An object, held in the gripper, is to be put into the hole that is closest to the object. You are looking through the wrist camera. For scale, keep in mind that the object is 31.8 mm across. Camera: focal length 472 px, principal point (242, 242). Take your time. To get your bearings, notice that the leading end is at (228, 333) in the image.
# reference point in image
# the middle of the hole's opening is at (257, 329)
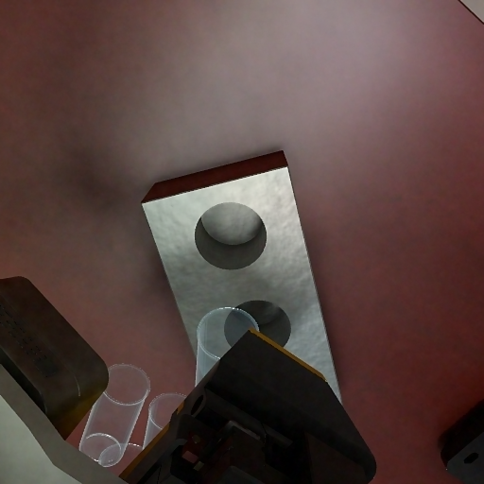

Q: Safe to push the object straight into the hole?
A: Not yet. Shift the object 1.50 cm to the right and 0.10 cm nearer to the camera. Then guide it straight in.
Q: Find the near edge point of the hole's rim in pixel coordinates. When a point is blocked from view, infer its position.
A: (258, 300)
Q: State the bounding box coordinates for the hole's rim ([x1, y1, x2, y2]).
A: [224, 300, 291, 357]
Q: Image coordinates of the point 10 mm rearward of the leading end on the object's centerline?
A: (227, 345)
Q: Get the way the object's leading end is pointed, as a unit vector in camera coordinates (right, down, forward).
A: [0.01, -0.37, 0.93]
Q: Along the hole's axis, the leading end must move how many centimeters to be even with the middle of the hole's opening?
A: 0.29 cm
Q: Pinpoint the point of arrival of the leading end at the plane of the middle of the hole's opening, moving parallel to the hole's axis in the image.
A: (228, 330)
